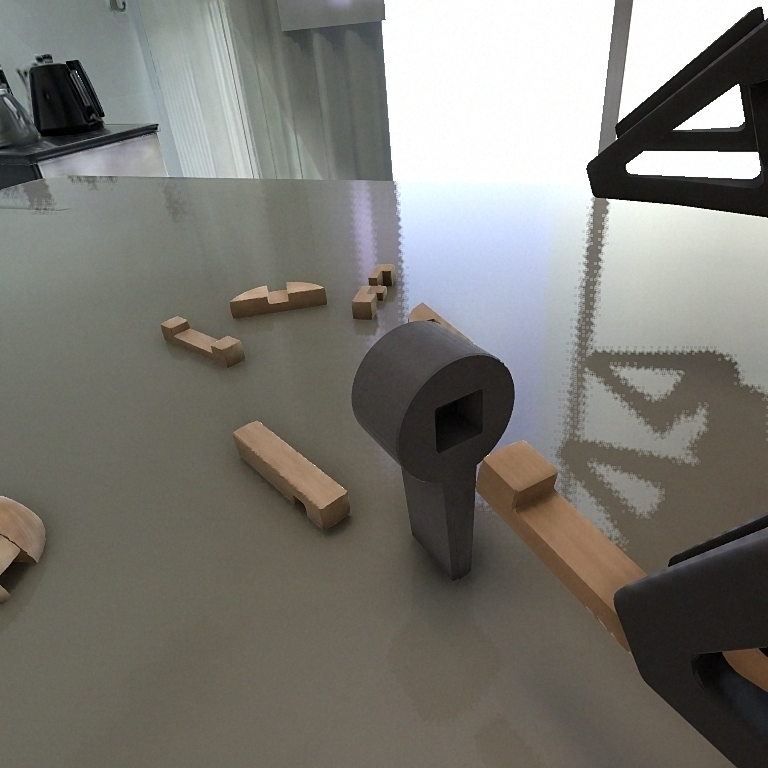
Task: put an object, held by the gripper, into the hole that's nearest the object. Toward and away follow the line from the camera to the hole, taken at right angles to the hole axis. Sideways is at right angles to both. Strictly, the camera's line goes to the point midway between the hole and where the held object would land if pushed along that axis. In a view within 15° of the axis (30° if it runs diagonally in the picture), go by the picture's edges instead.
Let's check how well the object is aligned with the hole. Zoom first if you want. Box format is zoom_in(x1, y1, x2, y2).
zoom_in(350, 340, 640, 630)
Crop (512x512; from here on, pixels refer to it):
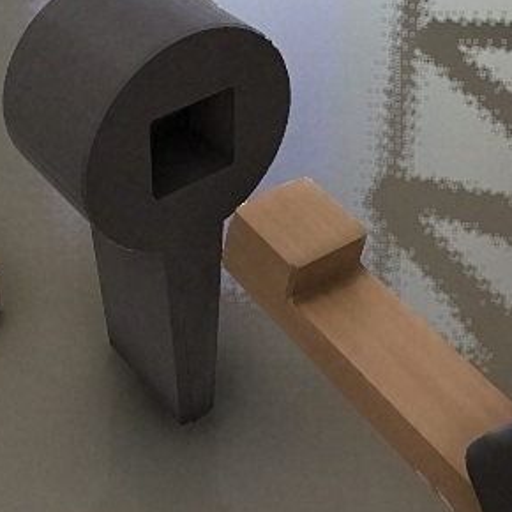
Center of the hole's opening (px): (193, 143)
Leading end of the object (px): (257, 214)
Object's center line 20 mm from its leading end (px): (379, 333)
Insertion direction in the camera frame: [-0.51, -0.42, 0.75]
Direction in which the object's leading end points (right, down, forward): [-0.52, -0.54, 0.67]
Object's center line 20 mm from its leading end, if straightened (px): (383, 315)
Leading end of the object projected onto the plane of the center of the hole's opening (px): (178, 151)

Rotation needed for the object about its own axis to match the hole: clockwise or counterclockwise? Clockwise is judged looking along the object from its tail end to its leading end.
Counterclockwise

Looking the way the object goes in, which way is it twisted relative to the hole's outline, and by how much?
Clockwise, 3°

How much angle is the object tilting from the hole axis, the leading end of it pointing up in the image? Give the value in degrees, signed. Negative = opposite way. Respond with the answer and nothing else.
+5

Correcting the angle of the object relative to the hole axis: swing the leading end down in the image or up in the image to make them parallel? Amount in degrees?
5° down

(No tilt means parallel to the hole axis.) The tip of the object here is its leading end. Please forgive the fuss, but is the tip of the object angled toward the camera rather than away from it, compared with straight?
Yes

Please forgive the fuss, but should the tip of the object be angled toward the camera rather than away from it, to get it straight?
No

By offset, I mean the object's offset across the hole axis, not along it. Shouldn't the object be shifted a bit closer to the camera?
No

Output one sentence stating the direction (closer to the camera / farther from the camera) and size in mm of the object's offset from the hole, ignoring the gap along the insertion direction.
The object is 1.5 mm closer to the camera.

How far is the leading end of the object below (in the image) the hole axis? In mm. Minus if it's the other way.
+2.0
